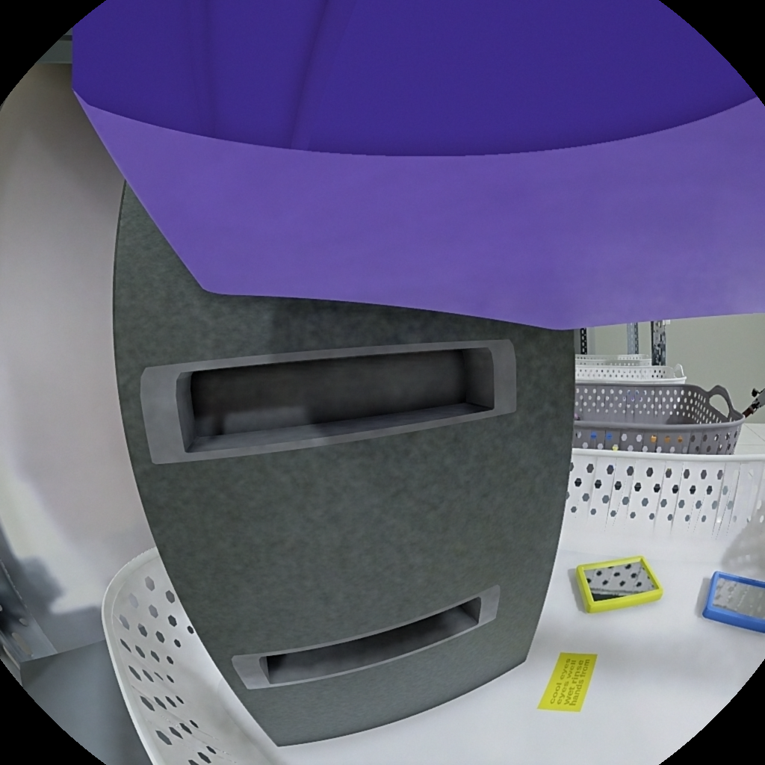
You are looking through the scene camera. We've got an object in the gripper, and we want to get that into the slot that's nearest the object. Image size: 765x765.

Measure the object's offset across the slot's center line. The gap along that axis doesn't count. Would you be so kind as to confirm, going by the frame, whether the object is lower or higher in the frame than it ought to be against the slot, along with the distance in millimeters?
Higher, 22 mm
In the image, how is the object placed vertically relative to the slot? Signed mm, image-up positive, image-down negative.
+22 mm
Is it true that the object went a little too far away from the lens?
Yes
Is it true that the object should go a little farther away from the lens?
No
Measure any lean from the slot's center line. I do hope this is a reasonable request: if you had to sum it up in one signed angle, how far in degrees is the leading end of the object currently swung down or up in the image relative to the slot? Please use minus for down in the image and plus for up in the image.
-3°
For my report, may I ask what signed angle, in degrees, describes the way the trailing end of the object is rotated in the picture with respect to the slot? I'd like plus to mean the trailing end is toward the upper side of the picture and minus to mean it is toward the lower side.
+3°
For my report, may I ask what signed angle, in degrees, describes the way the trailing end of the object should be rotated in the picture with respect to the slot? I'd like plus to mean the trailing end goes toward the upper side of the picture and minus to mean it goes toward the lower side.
-3°
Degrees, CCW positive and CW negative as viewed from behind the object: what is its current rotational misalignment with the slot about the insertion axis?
-7°
